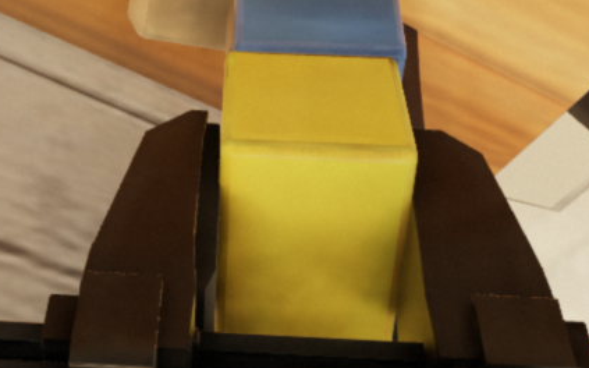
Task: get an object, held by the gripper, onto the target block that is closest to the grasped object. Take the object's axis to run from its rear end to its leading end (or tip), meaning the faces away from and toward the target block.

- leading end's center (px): [299, 198]
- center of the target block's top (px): [307, 176]
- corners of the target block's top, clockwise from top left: [235, 45], [411, 52], [367, 284], [222, 278]
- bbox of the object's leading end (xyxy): [216, 47, 397, 328]
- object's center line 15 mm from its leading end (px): [302, 253]
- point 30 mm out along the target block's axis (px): [314, 312]
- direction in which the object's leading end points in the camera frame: [0.04, -0.51, 0.86]
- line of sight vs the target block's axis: 46 deg
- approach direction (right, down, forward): [0.03, -0.66, 0.75]
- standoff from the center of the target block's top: 5.5 mm
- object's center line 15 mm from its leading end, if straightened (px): [302, 265]
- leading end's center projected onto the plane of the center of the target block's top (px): [298, 176]
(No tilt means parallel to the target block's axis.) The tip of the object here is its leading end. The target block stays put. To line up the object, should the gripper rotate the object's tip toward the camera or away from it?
Rotate the tip 11° toward the camera.
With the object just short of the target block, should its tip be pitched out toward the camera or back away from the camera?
Out toward the camera
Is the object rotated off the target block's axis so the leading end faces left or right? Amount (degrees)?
0 deg
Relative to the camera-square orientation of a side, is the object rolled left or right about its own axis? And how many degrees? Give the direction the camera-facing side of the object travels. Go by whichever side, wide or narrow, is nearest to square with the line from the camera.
6 deg right
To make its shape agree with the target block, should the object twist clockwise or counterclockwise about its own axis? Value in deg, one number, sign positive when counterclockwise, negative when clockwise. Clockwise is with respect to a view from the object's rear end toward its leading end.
-1
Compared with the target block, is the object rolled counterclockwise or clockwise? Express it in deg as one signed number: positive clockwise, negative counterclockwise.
-1
